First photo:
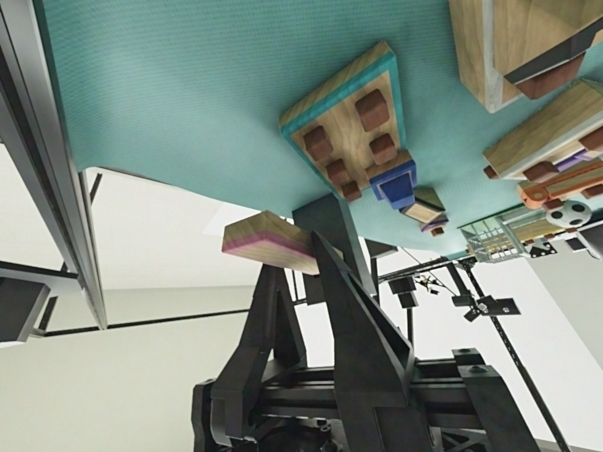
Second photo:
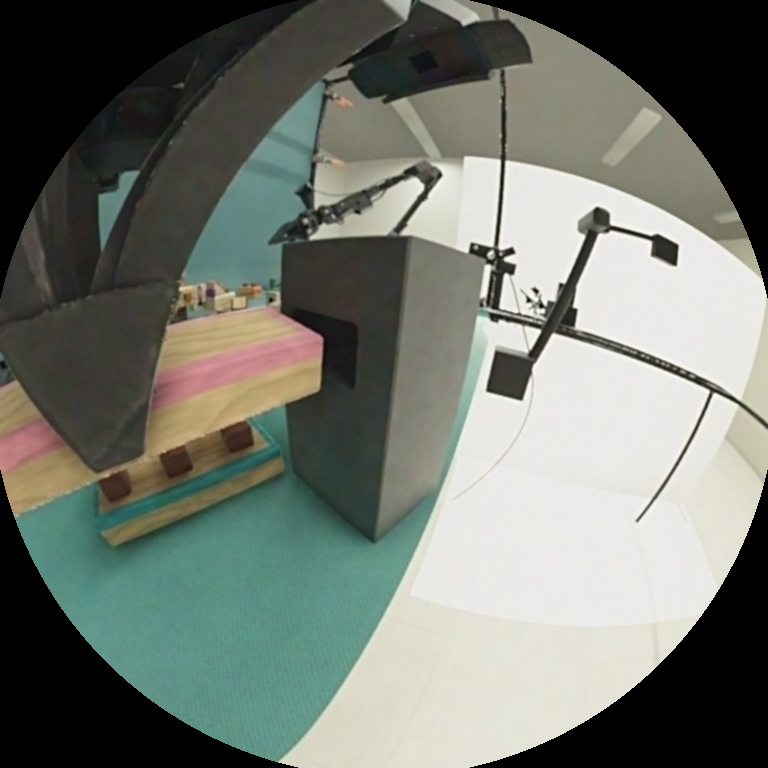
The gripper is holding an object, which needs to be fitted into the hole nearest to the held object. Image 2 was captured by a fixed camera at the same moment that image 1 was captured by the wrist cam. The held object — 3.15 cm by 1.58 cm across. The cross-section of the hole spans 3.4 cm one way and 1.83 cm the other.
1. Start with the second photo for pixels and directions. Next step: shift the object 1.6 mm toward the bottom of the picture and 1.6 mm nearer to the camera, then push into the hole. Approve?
Not yet. Roll the object 7° anticlockwise, as seen from its tail end. Then make that move, and guide it straight in.
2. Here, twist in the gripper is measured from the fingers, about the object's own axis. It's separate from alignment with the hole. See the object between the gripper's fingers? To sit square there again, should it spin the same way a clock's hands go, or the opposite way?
It should spin the opposite way to a clock's hands, by 7°.
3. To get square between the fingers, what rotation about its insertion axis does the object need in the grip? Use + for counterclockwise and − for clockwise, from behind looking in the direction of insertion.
7°
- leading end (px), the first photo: (326,263)
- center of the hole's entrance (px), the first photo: (328,264)
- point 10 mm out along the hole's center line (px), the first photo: (323,262)
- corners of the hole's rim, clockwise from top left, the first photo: (310,259), (343,249), (348,269), (314,278)
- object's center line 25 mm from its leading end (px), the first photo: (312,258)
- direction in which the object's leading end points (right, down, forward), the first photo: [0.53, 0.31, 0.79]
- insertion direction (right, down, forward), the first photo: [0.52, 0.29, 0.80]
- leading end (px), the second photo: (291,343)
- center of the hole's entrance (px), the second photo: (318,343)
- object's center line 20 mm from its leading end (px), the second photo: (226,361)
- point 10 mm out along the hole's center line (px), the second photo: (289,349)
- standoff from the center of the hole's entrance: 8.3 mm
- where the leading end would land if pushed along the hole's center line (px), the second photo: (314,339)
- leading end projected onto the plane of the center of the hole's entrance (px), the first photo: (330,264)
